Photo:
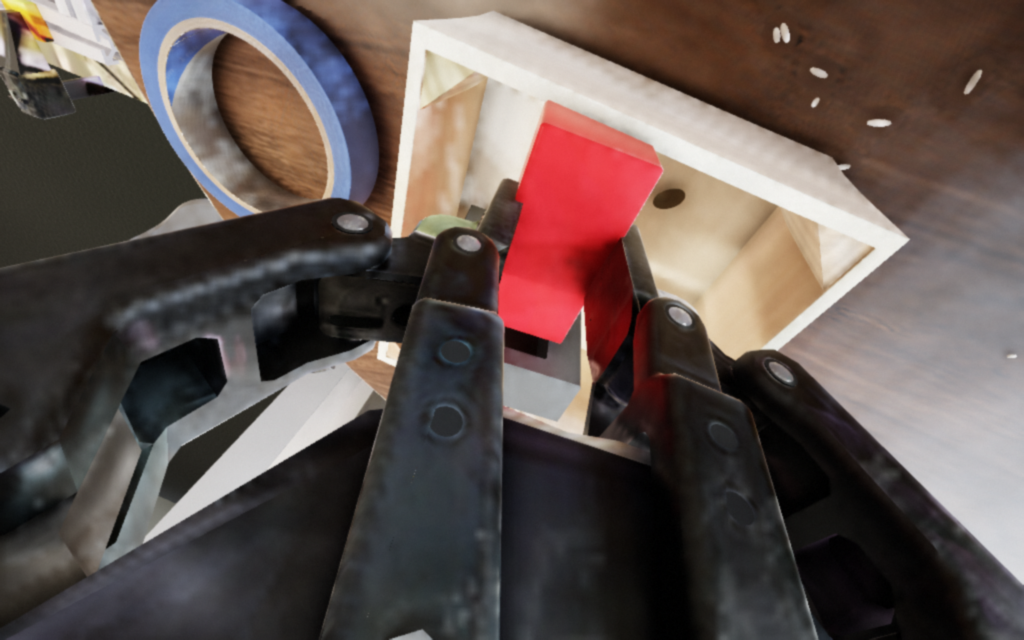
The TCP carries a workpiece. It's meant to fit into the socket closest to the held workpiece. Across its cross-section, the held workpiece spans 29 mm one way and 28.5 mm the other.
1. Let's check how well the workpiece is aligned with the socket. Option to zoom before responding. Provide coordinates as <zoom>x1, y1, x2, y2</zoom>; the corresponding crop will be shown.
<zoom>380, 40, 810, 470</zoom>
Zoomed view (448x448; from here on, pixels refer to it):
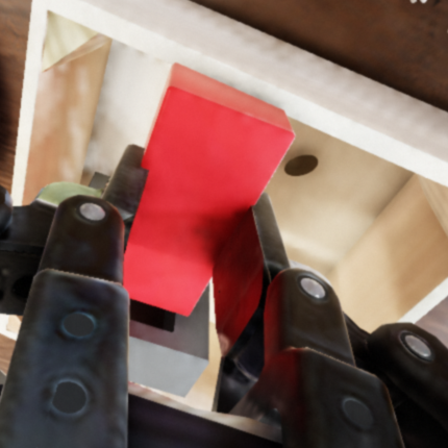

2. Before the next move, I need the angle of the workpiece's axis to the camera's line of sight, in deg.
51

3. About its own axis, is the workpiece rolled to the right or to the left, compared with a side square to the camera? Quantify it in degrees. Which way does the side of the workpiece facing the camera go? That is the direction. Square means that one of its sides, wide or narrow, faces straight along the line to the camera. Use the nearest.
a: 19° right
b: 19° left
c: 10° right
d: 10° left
c

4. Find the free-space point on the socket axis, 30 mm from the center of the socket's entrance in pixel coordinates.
(163, 209)

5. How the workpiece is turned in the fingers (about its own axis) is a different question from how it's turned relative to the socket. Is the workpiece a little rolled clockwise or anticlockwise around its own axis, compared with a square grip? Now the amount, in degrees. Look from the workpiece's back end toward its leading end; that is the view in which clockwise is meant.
1° anticlockwise

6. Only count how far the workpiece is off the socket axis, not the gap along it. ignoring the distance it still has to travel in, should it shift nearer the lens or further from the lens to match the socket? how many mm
nearer the lens, 4 mm

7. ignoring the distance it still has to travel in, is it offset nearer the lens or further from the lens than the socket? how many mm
further from the lens, 4 mm

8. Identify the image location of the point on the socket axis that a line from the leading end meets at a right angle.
(136, 277)

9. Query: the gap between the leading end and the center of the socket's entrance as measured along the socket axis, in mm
4

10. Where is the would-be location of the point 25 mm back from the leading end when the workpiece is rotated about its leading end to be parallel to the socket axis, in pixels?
(175, 211)

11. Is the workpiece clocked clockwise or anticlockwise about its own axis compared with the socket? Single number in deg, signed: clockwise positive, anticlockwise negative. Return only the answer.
-1

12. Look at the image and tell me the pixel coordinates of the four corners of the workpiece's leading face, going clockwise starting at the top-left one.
(113, 235), (190, 261), (188, 318), (98, 289)

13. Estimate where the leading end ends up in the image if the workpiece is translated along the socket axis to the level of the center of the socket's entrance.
(145, 282)

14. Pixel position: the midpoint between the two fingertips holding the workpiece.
(185, 198)

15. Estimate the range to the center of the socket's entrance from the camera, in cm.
13.4 cm

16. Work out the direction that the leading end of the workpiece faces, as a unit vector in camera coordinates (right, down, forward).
[-0.30, 0.68, 0.66]

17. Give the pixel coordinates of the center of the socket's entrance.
(133, 285)

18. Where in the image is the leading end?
(148, 274)

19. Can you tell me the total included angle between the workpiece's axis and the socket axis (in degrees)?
1
